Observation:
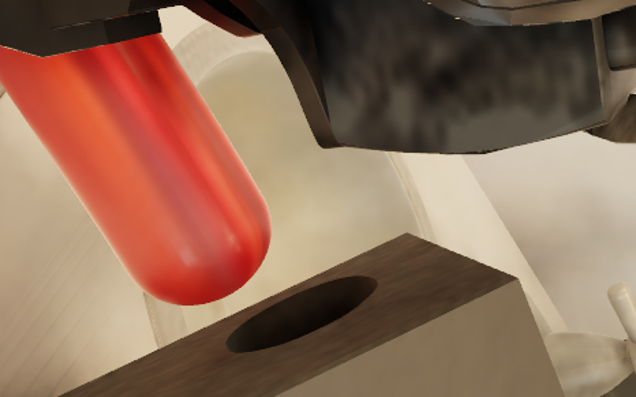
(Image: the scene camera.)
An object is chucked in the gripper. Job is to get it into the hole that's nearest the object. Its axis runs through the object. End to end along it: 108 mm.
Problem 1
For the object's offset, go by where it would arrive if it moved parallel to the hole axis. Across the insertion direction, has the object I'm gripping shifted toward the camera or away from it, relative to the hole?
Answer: It has shifted away from the camera.
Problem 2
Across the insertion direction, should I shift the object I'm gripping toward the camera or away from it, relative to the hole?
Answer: I should shift it toward the camera.
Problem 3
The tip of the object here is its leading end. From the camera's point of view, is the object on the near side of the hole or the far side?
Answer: The far side.
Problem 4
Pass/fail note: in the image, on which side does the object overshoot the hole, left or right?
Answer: Left
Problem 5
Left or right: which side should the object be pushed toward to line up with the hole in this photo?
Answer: right
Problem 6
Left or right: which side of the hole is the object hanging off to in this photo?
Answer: left
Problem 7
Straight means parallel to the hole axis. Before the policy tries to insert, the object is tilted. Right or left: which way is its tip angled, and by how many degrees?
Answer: Right, 10 degrees
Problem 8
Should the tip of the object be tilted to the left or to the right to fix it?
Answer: The tip should be tilted to the left.
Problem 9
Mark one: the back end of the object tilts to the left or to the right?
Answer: left
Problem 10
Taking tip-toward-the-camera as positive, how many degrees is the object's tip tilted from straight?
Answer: 7 degrees
